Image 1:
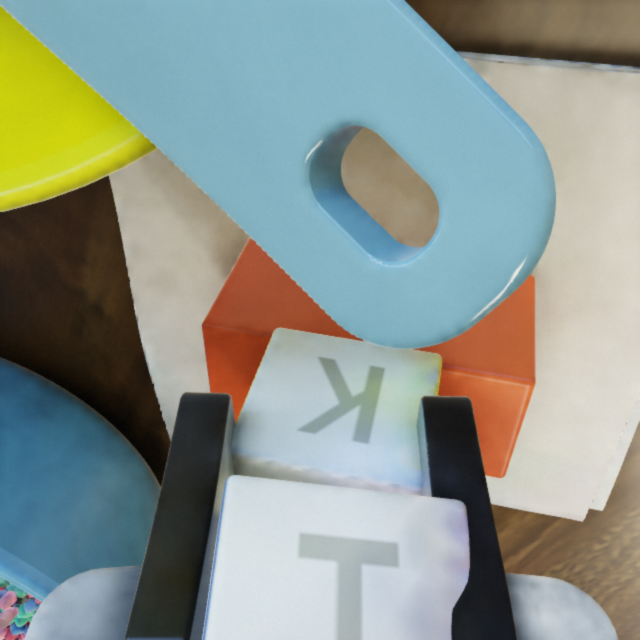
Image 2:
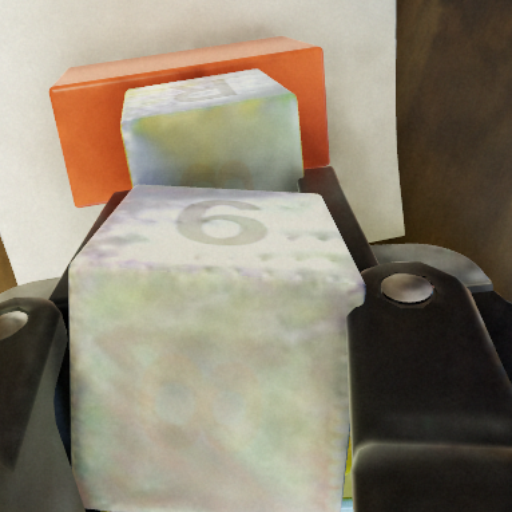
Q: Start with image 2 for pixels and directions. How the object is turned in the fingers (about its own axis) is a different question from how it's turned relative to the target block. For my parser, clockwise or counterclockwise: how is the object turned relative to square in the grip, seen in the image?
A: clockwise
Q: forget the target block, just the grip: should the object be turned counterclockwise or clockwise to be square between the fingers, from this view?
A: counterclockwise
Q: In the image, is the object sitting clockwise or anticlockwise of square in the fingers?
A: clockwise
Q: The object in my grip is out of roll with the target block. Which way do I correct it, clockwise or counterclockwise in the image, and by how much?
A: Counterclockwise, by 11°.
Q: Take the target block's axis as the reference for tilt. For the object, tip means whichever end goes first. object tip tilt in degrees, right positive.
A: 10
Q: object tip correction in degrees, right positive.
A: -10
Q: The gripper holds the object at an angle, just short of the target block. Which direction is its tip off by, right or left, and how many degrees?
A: Right, 10 degrees
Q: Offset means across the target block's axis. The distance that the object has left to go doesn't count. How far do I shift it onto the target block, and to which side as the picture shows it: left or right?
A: 4.5 mm to the right
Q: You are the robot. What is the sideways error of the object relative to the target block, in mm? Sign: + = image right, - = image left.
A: -4.5 mm
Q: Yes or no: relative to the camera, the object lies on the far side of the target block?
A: Yes
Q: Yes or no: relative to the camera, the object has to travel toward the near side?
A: Yes
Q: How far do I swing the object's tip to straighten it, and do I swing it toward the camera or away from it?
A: 9°, toward the camera
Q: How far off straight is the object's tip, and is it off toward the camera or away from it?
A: 9°, away from the camera
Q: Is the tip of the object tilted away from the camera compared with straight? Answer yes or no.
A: yes
